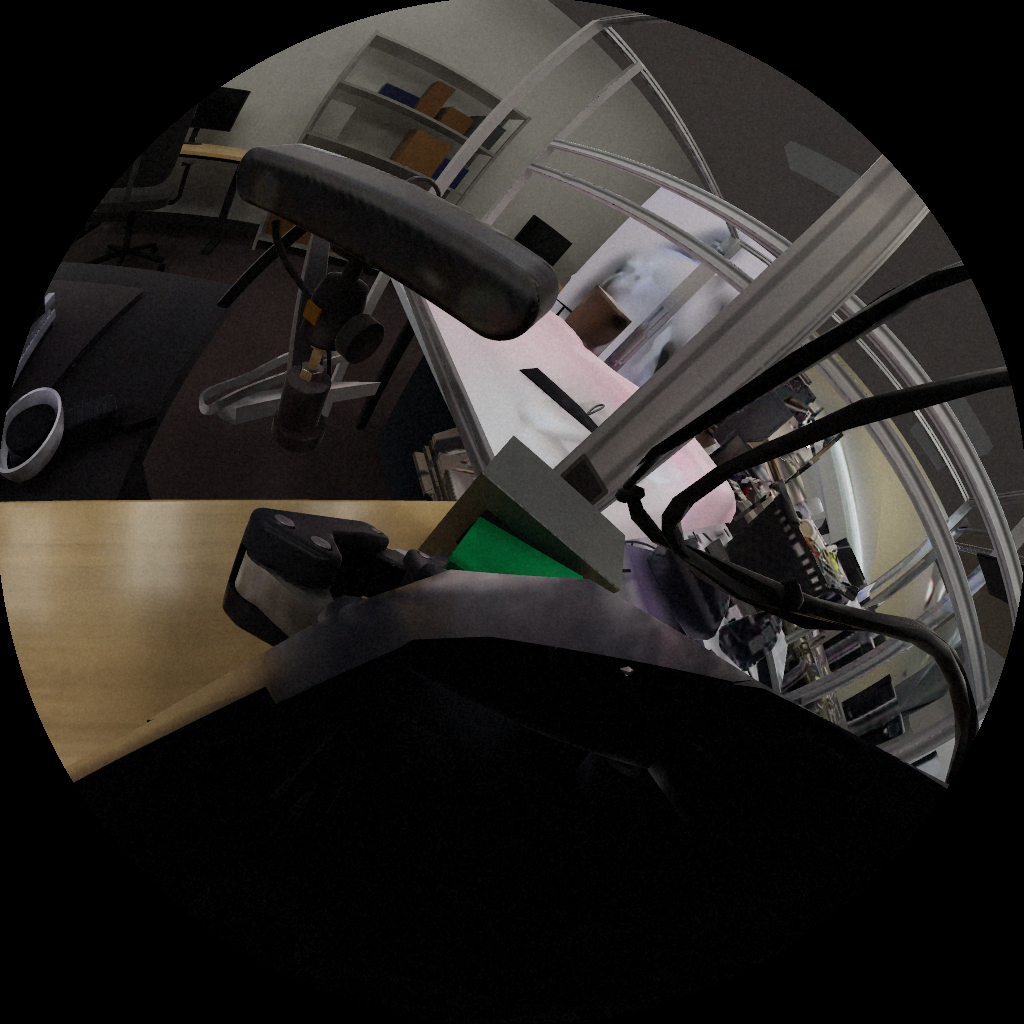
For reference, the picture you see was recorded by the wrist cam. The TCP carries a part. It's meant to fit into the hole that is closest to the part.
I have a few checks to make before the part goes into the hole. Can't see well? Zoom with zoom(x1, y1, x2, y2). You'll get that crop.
zoom(380, 460, 610, 690)
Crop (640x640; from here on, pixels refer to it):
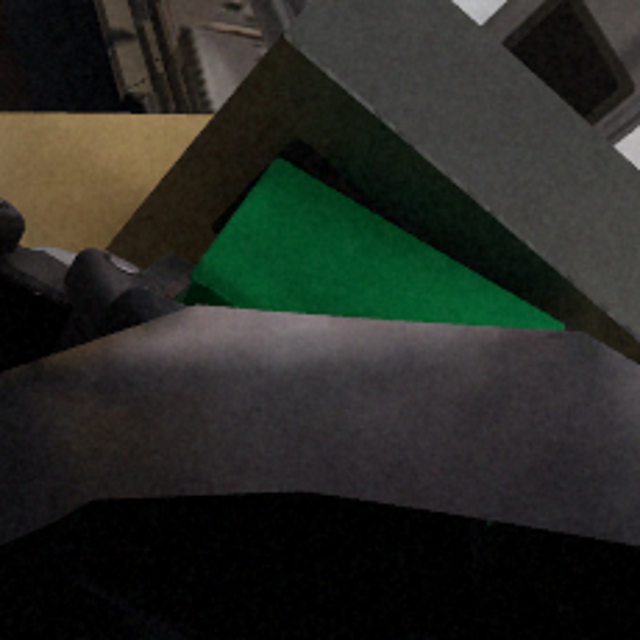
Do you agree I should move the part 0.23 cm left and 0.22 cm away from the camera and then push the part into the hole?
Not yet. Tilt the part's tail end 3 deg away from the camera, pivoting on its leading end. Twist it 12 deg clockwise, as seen from its tail end. Then make that move, and slide it straight in.
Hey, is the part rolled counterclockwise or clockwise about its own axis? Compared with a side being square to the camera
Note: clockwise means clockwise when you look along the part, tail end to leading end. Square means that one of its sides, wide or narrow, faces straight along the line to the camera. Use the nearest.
clockwise
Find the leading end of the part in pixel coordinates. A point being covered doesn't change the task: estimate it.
(387, 294)
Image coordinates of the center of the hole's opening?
(377, 288)
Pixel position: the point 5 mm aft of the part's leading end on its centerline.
(380, 309)
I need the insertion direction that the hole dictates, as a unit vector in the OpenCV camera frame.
[0.30, -0.52, 0.80]
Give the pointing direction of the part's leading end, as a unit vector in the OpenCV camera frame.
[0.29, -0.49, 0.82]
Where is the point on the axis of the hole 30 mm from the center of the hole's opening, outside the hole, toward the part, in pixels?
(327, 395)
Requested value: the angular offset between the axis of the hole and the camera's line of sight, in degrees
44 deg
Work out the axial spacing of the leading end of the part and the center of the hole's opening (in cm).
0.25 cm
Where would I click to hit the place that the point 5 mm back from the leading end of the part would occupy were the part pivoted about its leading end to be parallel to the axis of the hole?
(380, 310)
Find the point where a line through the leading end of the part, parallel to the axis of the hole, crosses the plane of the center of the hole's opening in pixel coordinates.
(391, 285)
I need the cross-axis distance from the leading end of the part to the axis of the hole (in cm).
0.31 cm
